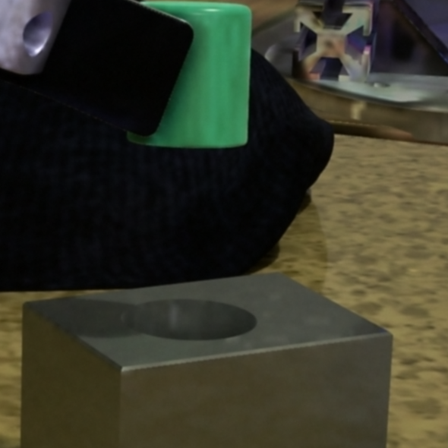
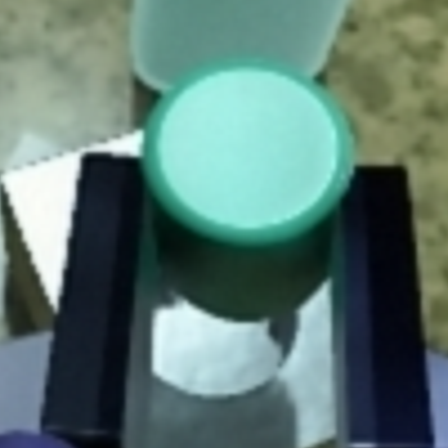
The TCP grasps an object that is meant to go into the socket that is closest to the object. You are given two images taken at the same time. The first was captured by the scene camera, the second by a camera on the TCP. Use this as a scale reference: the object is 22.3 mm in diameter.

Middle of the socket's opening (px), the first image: (189, 319)
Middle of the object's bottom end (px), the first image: (186, 142)
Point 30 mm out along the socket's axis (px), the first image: (194, 166)
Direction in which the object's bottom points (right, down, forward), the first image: [-0.03, 0.99, 0.17]
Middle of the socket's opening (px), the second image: (212, 312)
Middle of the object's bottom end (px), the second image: (246, 238)
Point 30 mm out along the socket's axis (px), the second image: (240, 240)
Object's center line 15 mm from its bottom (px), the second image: (246, 187)
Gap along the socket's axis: 35 mm
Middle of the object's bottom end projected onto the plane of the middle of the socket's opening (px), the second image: (212, 322)
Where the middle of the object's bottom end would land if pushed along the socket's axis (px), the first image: (180, 319)
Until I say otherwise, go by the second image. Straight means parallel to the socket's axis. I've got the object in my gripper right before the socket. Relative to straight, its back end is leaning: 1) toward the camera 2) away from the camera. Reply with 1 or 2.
1
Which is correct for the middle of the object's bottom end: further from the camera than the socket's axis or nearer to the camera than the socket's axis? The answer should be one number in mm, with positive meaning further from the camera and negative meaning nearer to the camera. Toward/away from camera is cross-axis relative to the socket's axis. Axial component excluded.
-1
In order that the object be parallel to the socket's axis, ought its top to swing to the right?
Yes
